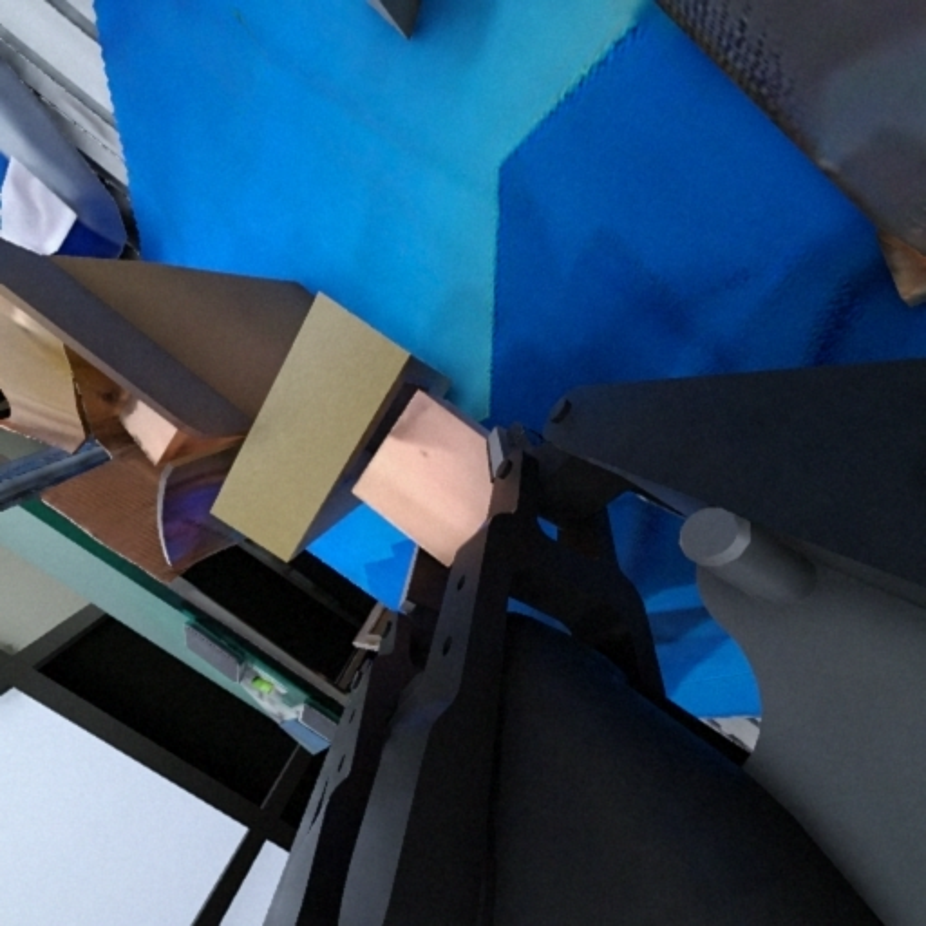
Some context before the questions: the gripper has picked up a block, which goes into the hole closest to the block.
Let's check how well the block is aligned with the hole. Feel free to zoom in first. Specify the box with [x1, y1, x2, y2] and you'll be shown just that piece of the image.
[260, 300, 550, 590]
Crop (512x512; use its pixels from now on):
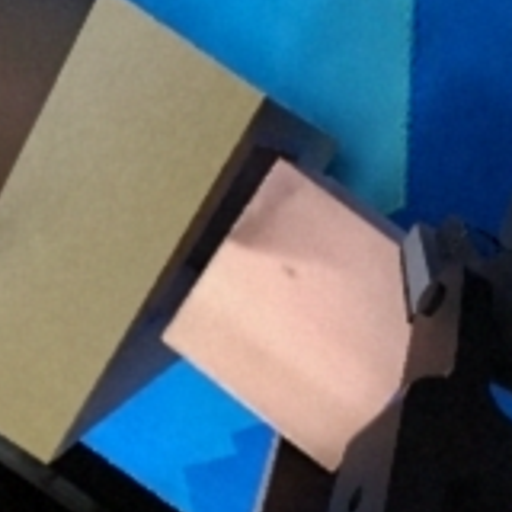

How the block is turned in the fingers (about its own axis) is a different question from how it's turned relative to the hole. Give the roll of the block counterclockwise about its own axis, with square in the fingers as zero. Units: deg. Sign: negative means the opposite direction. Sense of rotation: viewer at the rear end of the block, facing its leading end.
-10

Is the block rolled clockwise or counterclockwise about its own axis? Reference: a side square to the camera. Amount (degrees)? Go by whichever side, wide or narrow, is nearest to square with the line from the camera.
14 degrees counterclockwise

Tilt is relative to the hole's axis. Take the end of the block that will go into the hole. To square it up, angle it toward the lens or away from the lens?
Toward the lens

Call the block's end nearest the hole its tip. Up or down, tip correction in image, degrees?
Down 3°

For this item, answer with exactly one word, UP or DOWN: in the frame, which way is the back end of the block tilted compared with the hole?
DOWN

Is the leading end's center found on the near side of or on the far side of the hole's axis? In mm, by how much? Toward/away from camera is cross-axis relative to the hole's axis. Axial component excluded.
Can't tell exactly from this view: probably between 18.0 mm to the near side and 1.0 mm to the near side. I'd look again from closer, or from another side.

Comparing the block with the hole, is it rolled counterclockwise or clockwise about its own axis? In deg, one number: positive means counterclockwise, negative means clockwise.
-1
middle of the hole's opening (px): (232, 229)
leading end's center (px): (256, 246)
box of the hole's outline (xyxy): [146, 144, 299, 325]
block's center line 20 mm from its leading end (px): (317, 292)
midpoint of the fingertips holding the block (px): (381, 360)
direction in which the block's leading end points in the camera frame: [-0.80, -0.60, 0.06]
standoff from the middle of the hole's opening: 9.9 mm
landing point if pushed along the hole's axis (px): (224, 225)
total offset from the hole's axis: 11.2 mm
